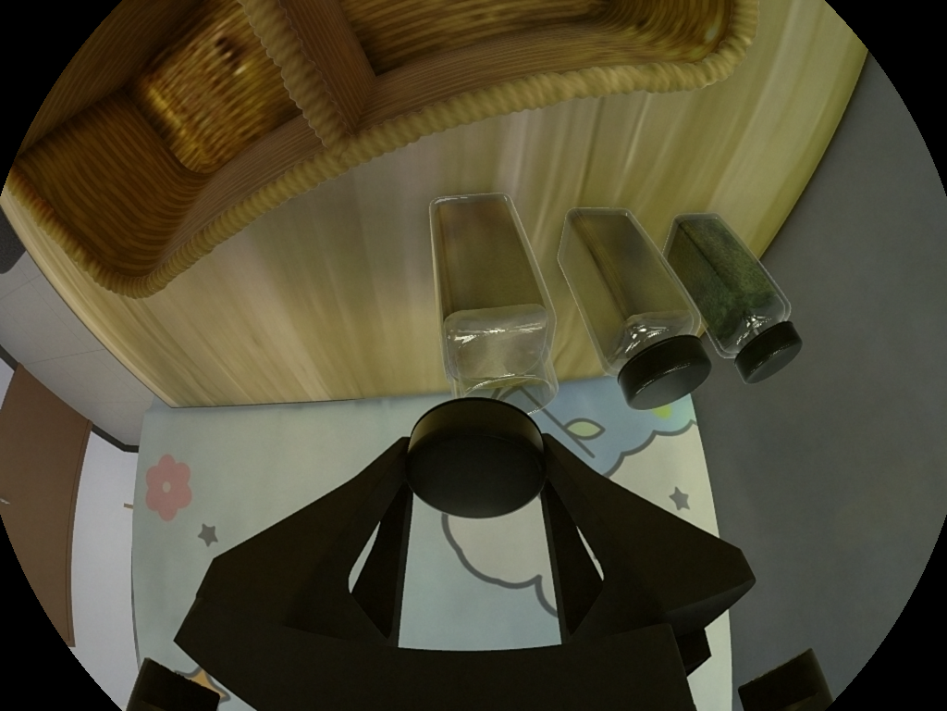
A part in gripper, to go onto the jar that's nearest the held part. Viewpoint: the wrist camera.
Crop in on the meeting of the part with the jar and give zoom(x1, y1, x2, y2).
zoom(330, 280, 660, 610)
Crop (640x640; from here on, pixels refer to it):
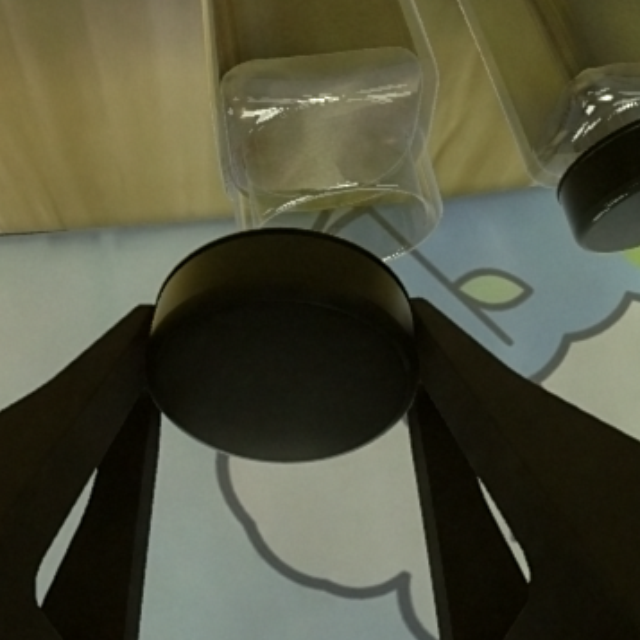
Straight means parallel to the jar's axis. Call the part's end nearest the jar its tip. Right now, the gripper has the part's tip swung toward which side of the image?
Right
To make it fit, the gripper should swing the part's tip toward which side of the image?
Left
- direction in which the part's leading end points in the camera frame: [0.04, -0.48, 0.87]
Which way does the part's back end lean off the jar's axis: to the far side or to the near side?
near side
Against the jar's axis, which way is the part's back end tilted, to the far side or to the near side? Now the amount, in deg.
28.6° to the near side
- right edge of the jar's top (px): (445, 218)
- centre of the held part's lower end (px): (283, 330)
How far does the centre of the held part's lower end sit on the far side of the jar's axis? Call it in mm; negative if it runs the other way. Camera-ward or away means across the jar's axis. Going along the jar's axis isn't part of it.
-2
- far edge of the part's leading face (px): (295, 411)
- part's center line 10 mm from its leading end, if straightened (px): (292, 388)
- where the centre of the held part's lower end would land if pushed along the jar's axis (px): (271, 244)
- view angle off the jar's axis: 65.4°
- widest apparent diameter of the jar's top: 208 px
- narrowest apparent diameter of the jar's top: 87 px
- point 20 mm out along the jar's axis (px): (364, 342)
